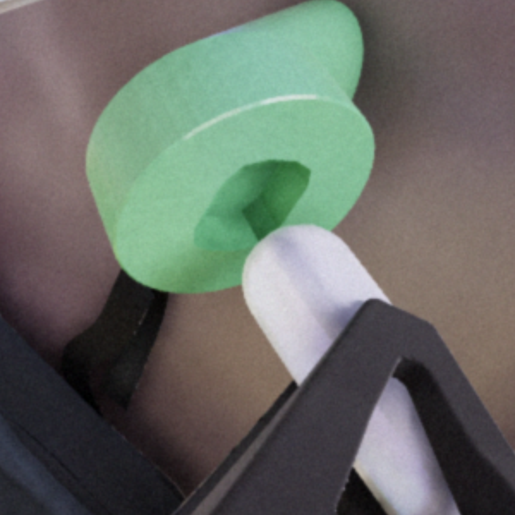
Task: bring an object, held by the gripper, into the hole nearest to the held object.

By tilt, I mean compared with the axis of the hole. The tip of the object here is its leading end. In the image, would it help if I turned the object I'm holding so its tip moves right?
Yes

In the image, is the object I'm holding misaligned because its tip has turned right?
No

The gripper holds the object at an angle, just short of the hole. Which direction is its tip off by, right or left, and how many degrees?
Left, 4 degrees

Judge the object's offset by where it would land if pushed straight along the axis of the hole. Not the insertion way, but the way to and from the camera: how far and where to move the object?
2.3 mm closer to the camera

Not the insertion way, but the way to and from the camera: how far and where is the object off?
2.3 mm too far from the camera

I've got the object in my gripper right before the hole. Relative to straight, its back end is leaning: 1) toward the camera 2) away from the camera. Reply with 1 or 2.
2

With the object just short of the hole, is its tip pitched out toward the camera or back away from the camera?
Out toward the camera

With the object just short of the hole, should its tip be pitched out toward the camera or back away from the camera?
Back away from the camera
